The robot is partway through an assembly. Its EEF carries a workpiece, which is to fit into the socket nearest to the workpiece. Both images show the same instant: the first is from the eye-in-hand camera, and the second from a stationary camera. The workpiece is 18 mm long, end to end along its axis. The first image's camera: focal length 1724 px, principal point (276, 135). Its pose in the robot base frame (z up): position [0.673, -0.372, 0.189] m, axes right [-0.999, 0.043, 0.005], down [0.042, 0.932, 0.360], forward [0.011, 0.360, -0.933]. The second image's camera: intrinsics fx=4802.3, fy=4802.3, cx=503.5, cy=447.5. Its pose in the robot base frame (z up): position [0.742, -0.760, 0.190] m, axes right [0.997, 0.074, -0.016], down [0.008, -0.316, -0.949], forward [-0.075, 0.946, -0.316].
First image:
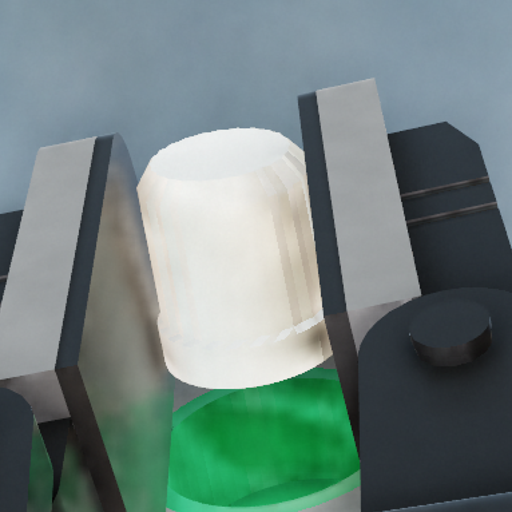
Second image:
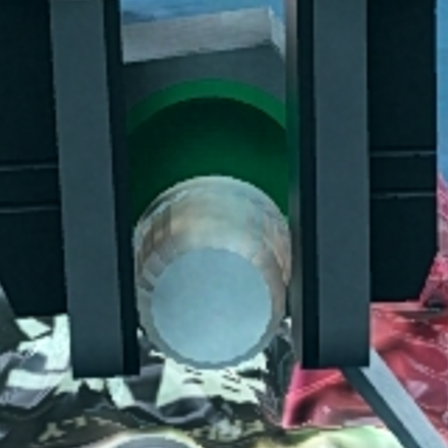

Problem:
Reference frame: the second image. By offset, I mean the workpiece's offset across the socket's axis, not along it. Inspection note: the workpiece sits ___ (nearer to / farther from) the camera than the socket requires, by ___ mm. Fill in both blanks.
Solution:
Farther from, 4.2 mm
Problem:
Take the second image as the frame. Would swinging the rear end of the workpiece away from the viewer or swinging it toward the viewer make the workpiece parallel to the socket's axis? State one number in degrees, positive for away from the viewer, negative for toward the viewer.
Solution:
-1
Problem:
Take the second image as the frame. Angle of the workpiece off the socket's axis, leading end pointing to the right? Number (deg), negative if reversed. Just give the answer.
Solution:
1
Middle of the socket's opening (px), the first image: (274, 439)
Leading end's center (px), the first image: (257, 343)
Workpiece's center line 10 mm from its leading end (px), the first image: (237, 237)
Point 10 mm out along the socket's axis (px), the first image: (252, 336)
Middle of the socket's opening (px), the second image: (207, 191)
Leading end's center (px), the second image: (211, 250)
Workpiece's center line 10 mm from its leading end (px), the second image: (210, 281)
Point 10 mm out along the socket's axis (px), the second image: (208, 217)
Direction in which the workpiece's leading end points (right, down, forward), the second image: [-0.05, -0.34, 0.94]
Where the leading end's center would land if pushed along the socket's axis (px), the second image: (211, 231)
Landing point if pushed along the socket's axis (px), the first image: (271, 414)
